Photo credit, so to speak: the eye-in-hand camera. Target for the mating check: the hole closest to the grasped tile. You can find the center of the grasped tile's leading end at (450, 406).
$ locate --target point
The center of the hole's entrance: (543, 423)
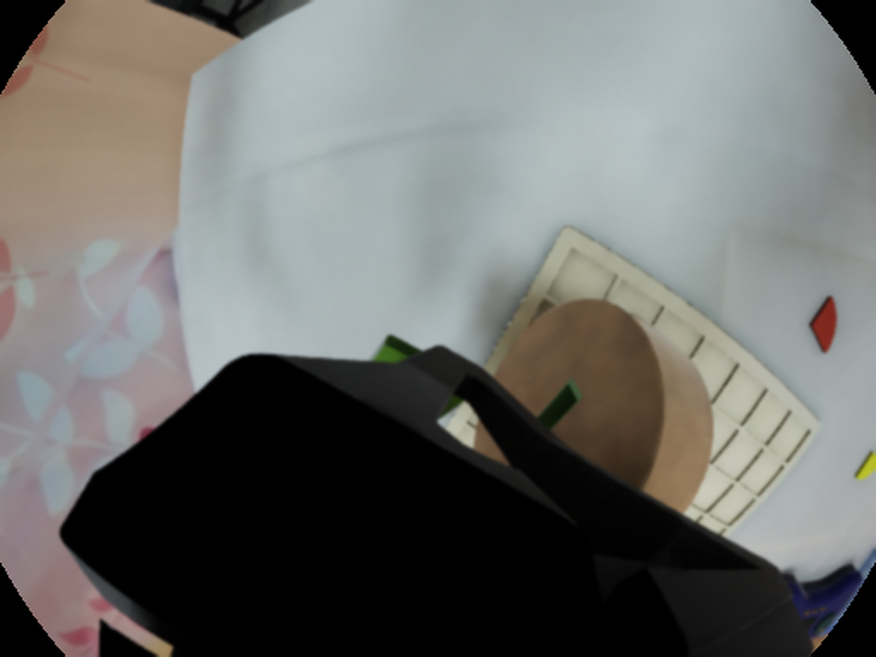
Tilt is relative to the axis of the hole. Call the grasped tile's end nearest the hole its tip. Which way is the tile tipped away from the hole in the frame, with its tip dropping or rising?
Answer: dropping
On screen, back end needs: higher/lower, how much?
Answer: Lower, 7°
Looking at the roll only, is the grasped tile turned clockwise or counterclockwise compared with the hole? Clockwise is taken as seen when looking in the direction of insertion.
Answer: Clockwise
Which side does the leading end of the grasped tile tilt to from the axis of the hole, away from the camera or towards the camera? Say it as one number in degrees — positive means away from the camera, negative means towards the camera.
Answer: 1
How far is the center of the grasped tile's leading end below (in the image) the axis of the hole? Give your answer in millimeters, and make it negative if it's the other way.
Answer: 3
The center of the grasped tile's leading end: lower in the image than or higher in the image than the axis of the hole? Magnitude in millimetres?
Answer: 3 mm lower
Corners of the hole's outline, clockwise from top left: (568, 383), (577, 400), (519, 460), (514, 442)
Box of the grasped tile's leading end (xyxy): [425, 378, 479, 429]
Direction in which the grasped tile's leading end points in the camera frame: [0.84, 0.45, 0.30]
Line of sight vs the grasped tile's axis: 65°
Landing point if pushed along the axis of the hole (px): (540, 431)
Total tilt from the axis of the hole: 7°
